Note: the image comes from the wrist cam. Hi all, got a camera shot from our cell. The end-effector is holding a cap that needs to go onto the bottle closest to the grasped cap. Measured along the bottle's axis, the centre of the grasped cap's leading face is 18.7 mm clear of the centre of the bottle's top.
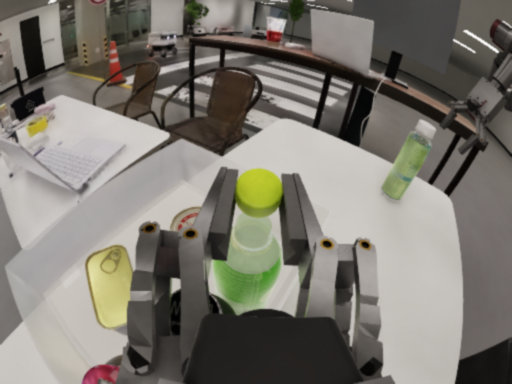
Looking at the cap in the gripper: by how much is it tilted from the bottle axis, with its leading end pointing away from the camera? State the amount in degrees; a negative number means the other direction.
17

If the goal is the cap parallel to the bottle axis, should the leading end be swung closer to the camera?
Yes

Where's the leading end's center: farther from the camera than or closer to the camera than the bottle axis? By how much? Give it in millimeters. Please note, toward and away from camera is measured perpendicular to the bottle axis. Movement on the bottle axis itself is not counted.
8 mm farther

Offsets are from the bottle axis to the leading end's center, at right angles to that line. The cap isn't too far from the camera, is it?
Yes, it is.

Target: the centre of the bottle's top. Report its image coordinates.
(254, 223)

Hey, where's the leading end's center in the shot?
(258, 196)

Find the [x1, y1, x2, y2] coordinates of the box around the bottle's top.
[235, 210, 272, 238]

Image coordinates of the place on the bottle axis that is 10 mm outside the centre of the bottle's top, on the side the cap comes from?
(255, 214)

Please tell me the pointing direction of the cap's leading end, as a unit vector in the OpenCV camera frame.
[-0.06, 0.50, 0.86]

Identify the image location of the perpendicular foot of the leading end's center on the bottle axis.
(257, 205)

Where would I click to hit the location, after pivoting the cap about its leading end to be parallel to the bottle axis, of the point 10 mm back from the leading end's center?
(260, 185)

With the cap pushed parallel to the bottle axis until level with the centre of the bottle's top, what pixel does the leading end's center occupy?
(255, 215)
